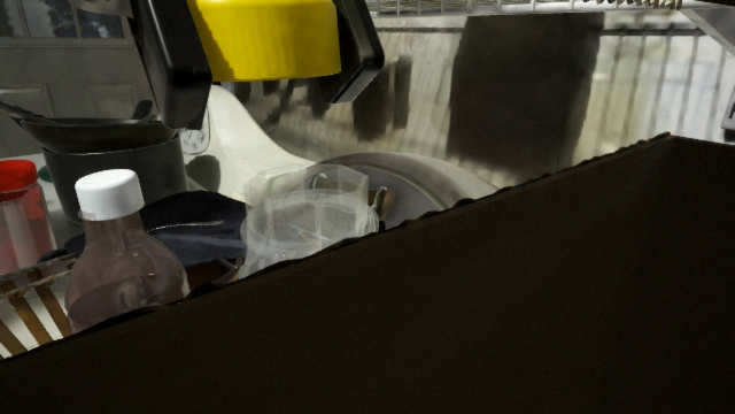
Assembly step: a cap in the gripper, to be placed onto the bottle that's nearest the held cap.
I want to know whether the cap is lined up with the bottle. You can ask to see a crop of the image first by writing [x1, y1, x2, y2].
[170, 0, 520, 350]
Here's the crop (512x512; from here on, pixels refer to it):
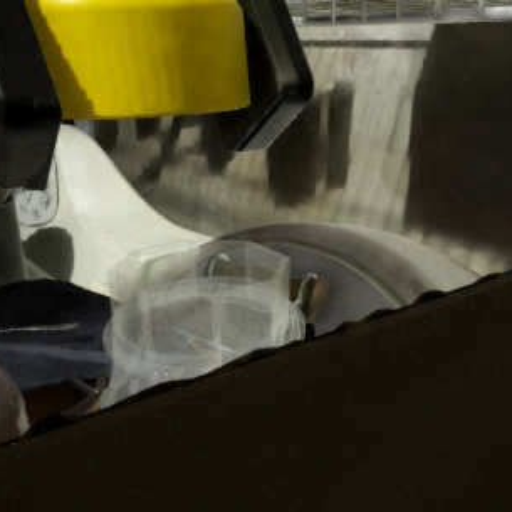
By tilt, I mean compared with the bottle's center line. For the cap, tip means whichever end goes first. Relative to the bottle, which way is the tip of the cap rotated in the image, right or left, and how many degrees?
Right, 2 degrees
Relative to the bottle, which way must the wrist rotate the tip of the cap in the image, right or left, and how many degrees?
Left, 2 degrees
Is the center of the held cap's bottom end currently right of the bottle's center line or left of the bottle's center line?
left
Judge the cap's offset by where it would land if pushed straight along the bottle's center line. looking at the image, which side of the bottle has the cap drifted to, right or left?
left
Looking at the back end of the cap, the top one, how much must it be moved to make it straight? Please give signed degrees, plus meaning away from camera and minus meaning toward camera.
-3°
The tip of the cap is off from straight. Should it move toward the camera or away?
away
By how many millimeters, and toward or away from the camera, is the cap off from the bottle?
5.3 mm away from the camera.
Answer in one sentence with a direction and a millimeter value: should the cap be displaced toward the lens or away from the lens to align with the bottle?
It should be displaced 5.3 mm toward the lens.
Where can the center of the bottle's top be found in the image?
(201, 263)
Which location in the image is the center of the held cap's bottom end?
(137, 111)
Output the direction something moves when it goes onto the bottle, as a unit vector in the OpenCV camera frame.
[0.00, 0.92, 0.39]
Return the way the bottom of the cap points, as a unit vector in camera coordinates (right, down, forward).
[0.04, 0.93, 0.35]
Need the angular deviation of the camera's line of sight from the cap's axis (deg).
87 degrees
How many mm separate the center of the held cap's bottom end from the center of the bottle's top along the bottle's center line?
24.2 mm
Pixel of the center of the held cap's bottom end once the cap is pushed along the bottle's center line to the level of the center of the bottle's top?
(149, 256)
